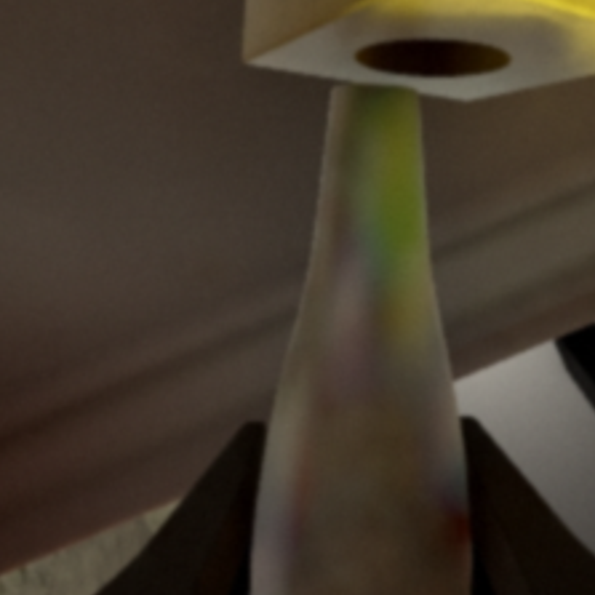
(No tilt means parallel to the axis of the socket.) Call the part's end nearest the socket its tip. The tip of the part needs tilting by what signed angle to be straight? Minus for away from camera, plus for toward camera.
-5.3°
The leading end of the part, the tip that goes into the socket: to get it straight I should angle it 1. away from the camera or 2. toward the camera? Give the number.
1
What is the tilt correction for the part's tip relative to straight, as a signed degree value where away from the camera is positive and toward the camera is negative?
+5.3°
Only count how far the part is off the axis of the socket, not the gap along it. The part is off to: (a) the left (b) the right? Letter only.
a
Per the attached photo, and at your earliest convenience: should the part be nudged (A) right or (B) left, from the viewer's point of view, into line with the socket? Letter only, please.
A
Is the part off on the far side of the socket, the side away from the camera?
Yes
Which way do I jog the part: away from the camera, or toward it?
toward
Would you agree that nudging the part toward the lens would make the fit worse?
No
